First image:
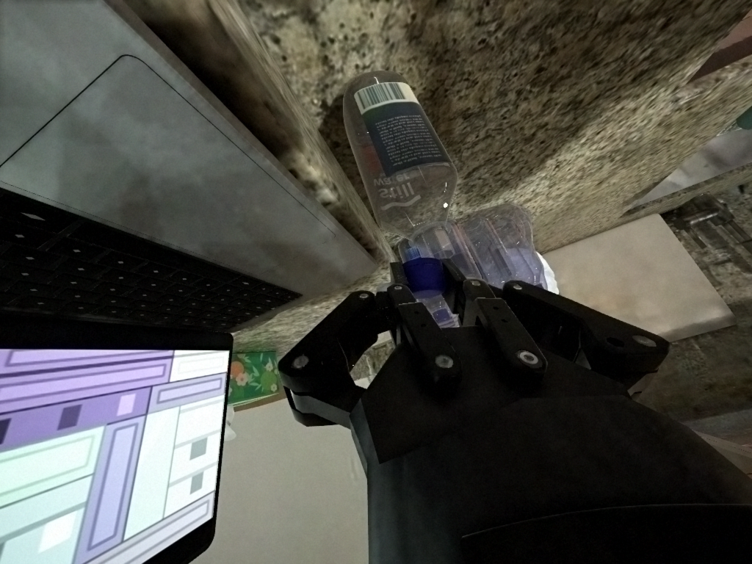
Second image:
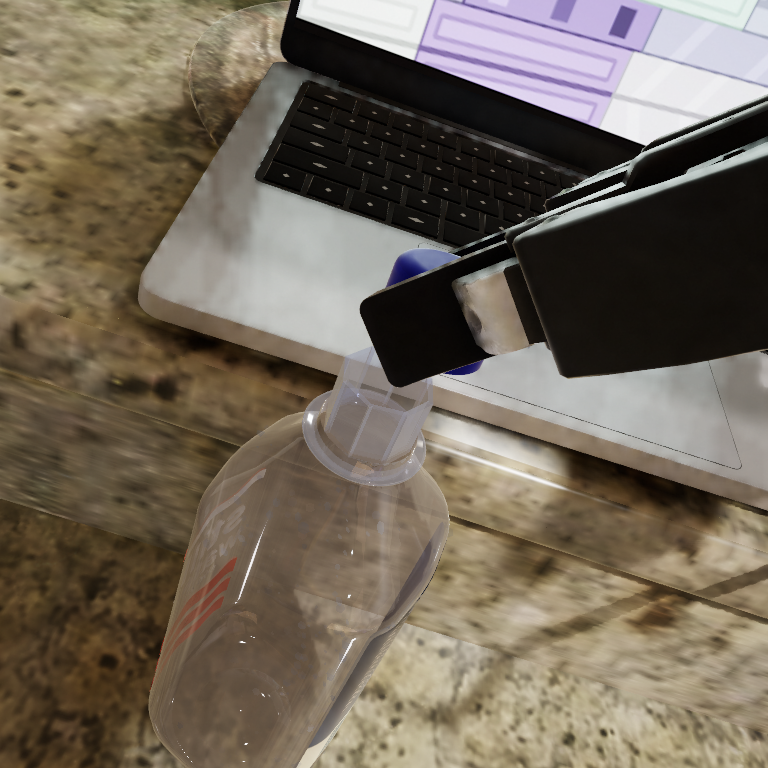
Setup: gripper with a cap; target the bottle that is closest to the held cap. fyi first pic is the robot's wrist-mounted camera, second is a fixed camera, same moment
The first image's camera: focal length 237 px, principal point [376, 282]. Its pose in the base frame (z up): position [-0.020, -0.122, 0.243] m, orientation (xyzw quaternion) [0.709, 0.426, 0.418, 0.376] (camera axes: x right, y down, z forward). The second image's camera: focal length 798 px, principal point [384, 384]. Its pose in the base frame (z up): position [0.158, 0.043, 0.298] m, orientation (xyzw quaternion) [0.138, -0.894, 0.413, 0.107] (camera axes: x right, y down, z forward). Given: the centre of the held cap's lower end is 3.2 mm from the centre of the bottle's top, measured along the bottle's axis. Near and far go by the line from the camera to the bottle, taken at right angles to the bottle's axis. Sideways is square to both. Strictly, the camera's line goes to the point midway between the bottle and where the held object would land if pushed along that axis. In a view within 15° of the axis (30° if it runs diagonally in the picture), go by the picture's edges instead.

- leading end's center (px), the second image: [426, 343]
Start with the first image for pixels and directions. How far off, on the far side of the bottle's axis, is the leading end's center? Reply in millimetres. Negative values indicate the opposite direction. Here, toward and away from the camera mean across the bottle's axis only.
-8
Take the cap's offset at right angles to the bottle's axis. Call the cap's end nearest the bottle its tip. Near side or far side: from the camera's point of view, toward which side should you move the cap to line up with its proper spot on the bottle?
Far side
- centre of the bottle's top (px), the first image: [439, 257]
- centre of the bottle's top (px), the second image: [389, 380]
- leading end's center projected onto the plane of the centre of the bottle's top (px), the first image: [418, 262]
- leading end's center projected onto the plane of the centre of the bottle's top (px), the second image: [422, 353]
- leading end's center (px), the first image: [420, 266]
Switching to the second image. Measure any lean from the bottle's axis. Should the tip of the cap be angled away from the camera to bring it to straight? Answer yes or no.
yes
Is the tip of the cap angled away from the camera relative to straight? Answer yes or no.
no
